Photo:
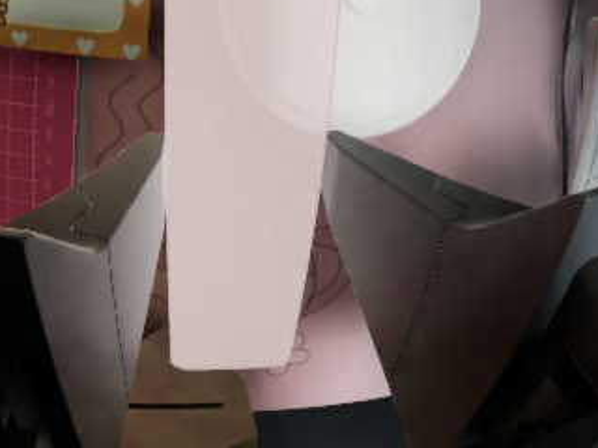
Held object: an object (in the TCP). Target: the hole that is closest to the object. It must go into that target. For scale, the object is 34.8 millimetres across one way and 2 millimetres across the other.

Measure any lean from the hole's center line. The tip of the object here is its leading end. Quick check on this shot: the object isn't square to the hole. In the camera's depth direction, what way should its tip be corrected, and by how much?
Toward the camera, 12°
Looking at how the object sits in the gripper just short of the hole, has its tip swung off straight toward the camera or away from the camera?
Its tip has swung 12° away from the camera.
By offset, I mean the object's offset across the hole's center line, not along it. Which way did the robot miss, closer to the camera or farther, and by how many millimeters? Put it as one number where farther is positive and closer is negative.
-7 mm
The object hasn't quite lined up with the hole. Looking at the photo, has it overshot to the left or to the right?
It has overshot to the right.
